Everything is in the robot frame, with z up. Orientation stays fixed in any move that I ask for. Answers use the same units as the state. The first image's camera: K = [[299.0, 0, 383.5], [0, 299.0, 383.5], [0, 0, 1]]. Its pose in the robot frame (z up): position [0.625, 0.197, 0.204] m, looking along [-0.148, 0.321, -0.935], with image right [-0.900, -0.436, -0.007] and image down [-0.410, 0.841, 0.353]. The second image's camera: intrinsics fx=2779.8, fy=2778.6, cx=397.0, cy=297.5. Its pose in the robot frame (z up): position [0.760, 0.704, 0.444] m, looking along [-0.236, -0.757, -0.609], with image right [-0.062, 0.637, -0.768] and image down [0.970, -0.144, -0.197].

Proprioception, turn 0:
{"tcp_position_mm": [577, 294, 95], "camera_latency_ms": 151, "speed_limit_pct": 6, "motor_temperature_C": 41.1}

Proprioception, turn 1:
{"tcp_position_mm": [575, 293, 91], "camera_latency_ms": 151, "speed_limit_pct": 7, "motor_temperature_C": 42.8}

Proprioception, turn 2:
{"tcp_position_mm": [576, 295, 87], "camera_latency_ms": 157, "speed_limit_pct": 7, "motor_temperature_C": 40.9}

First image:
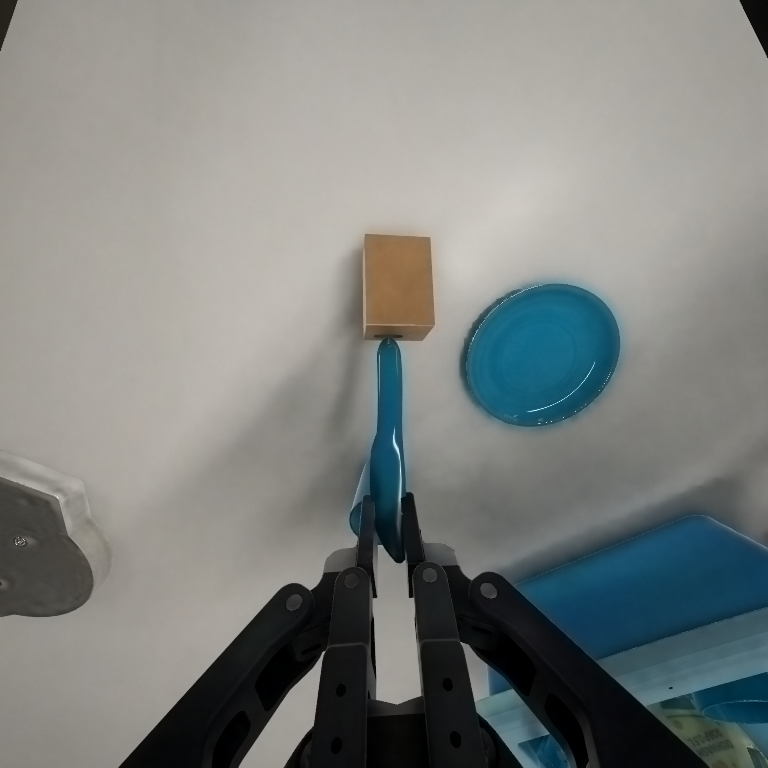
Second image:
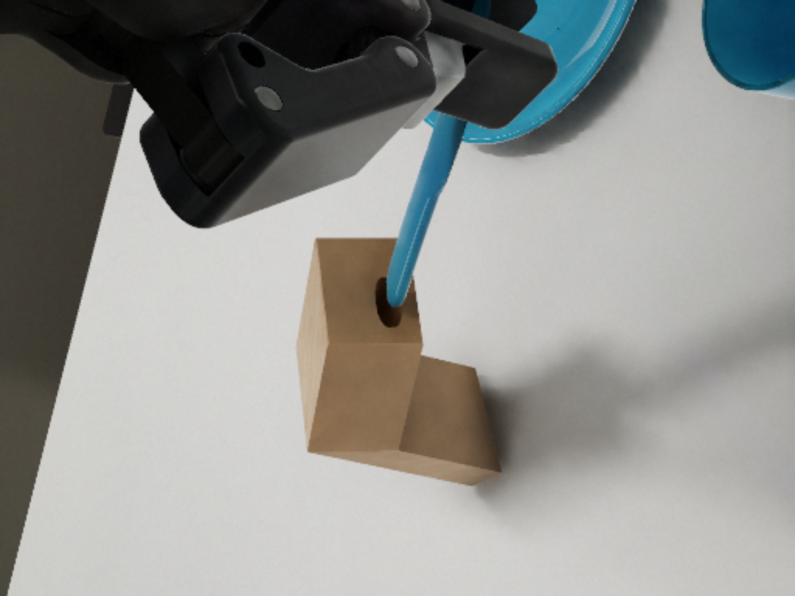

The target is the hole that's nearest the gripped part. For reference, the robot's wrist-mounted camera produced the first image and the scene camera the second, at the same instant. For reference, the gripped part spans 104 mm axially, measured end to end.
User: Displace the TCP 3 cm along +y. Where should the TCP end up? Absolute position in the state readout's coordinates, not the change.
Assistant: [576, 325, 87]
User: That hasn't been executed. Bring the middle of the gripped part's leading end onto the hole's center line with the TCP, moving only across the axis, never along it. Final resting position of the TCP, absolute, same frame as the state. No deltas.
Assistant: [576, 295, 88]
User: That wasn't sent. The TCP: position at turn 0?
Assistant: [577, 294, 95]
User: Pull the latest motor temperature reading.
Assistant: 40.9 C
